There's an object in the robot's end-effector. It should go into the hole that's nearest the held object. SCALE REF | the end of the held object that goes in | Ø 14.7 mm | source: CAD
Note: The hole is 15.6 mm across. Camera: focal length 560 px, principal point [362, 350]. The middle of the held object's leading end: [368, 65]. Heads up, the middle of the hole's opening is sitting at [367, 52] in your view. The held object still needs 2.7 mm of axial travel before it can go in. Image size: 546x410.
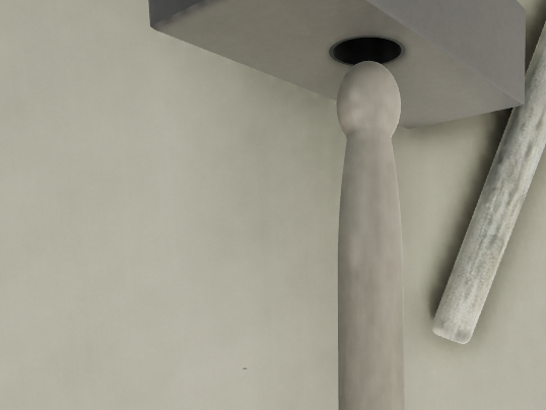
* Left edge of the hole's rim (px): [332, 53]
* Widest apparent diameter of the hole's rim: 68 px
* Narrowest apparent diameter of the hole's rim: 28 px
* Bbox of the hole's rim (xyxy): [332, 37, 401, 65]
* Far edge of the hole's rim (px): [367, 65]
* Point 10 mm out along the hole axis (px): [368, 98]
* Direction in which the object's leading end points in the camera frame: [-0.01, -1.00, 0.09]
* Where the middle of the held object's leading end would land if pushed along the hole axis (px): [367, 52]

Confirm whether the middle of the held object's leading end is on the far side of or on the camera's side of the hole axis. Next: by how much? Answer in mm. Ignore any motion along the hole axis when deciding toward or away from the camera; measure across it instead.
Far side, 0.4 mm

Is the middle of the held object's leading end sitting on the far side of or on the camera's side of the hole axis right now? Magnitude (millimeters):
Far side, 0.4 mm

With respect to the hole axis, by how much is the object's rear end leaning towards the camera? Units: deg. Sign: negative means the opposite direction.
12

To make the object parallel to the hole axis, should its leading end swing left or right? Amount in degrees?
Left, 1°

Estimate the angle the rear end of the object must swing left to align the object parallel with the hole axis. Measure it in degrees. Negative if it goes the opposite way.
-1
